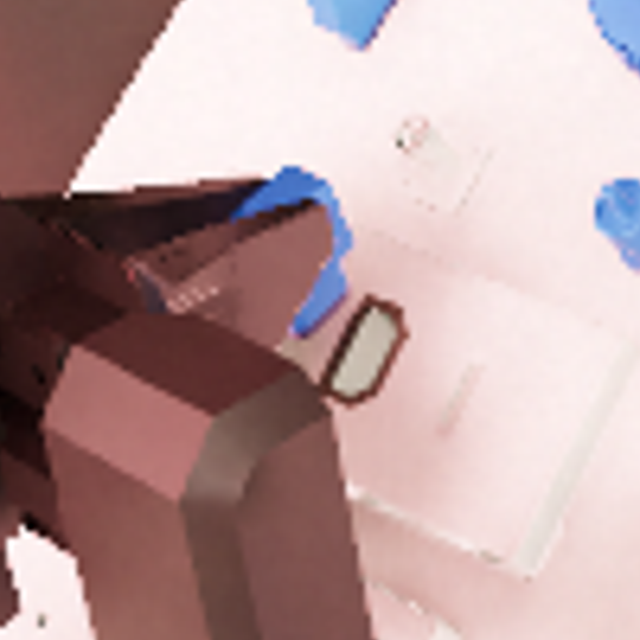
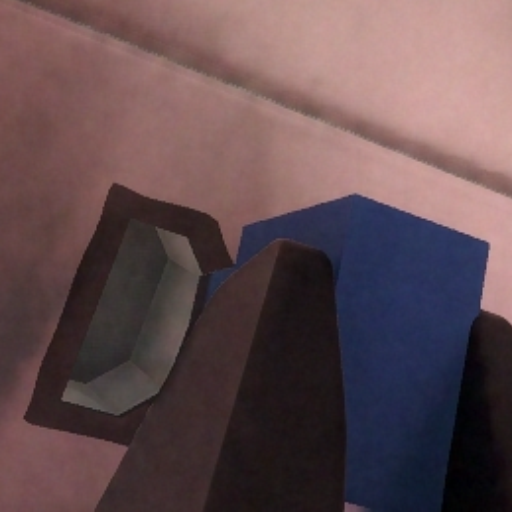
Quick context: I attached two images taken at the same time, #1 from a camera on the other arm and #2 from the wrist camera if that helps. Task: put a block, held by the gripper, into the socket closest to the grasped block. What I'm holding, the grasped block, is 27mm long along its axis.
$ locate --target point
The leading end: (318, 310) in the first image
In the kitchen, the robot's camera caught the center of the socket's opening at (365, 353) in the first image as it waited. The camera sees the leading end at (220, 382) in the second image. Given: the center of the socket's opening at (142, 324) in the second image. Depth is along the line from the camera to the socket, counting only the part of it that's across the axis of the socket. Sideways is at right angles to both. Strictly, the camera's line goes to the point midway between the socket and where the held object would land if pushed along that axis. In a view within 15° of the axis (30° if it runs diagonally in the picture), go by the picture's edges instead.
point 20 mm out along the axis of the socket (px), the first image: (313, 306)
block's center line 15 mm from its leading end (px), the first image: (293, 251)
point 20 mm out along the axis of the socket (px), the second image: (219, 384)
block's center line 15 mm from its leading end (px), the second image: (311, 370)
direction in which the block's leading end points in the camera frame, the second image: [-0.52, 0.19, 0.83]
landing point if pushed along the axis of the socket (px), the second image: (147, 325)
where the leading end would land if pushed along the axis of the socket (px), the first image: (367, 354)
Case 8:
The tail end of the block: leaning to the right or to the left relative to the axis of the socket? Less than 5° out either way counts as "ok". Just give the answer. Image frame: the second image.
right
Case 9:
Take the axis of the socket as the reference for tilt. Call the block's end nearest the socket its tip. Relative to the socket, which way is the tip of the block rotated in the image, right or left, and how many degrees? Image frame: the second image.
Left, 7 degrees
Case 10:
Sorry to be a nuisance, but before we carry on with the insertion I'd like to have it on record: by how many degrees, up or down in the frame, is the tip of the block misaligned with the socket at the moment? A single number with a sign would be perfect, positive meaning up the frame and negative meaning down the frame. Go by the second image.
-19°
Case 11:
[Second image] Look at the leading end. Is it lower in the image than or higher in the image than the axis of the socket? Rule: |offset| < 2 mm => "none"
none
